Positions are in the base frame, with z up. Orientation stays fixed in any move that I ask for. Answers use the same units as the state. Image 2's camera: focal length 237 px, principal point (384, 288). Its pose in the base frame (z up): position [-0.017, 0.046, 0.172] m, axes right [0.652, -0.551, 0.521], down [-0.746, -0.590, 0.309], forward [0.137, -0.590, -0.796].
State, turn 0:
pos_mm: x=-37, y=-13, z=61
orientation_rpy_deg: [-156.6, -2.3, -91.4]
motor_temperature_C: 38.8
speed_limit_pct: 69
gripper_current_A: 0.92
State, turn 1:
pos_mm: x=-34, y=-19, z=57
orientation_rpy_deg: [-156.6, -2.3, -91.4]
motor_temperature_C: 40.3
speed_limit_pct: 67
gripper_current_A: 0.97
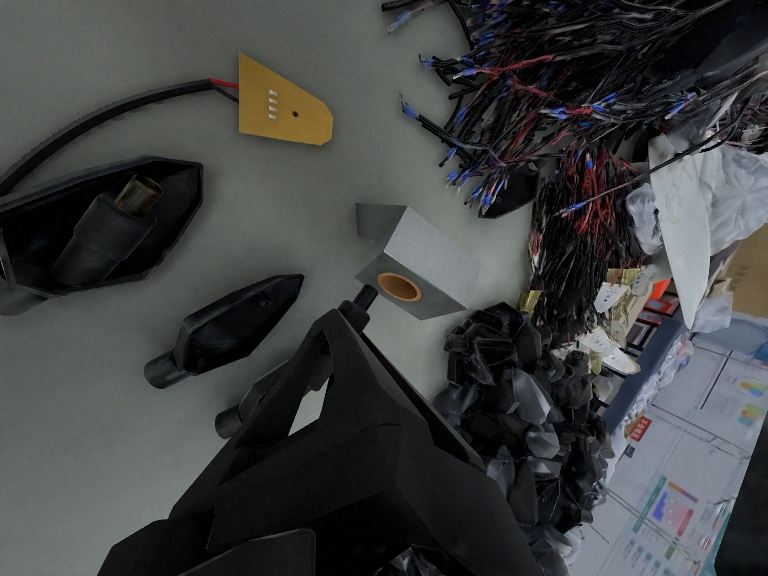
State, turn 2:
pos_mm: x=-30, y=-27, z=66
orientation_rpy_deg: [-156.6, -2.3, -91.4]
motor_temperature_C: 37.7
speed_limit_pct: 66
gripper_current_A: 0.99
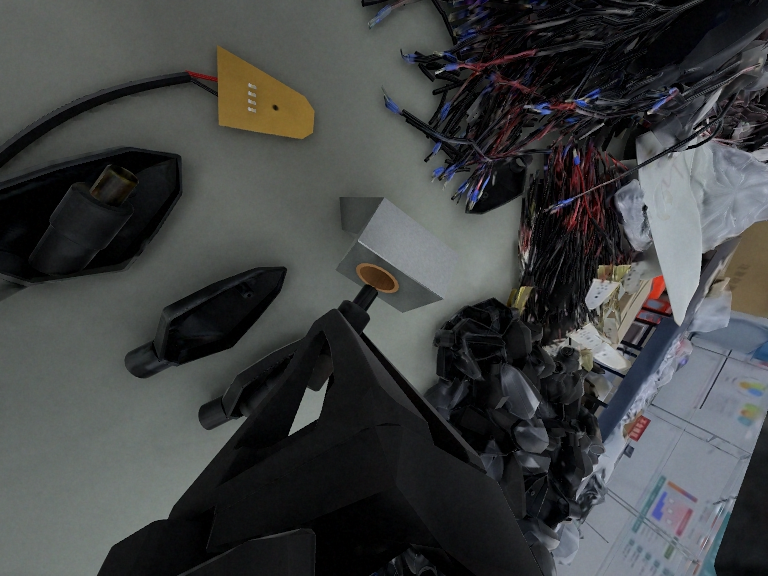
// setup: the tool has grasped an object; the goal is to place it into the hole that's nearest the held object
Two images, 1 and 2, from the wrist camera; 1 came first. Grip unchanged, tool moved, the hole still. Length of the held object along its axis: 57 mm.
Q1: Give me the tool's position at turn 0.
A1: x=-37, y=-13, z=61
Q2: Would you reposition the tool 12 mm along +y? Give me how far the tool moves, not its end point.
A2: x=0, y=12, z=0
